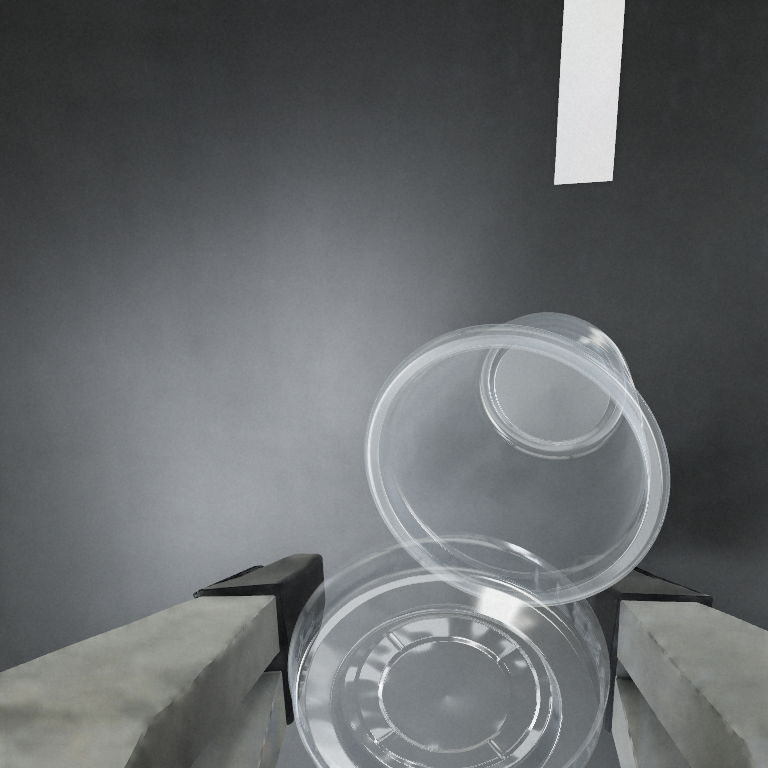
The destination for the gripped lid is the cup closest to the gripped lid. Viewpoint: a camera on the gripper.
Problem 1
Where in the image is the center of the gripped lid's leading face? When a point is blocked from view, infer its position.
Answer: (446, 676)

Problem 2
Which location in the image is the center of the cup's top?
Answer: (506, 476)

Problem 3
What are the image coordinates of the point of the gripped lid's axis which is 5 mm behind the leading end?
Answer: (446, 698)

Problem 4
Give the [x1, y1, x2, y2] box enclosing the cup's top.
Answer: [360, 327, 668, 610]

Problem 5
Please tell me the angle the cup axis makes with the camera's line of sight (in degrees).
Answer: 29°

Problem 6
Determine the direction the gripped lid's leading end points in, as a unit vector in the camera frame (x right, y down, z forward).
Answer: [0.07, -0.30, 0.95]

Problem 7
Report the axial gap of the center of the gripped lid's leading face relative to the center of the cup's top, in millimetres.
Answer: 7.9 mm

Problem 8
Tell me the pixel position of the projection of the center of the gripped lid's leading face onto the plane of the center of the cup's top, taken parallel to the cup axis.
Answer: (461, 644)

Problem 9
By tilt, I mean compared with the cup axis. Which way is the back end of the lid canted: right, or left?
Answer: It's canted right.

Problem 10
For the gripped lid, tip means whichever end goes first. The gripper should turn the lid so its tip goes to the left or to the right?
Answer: So the tip goes to the right.

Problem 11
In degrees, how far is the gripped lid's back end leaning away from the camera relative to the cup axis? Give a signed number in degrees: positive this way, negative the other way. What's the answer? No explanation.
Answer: -10

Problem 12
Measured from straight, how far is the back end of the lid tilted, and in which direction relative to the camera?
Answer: 10°, toward the camera

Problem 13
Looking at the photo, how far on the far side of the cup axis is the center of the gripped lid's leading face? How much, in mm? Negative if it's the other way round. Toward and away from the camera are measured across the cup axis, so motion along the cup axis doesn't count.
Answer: 30.3

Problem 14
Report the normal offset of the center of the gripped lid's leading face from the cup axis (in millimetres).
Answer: 30.7 mm
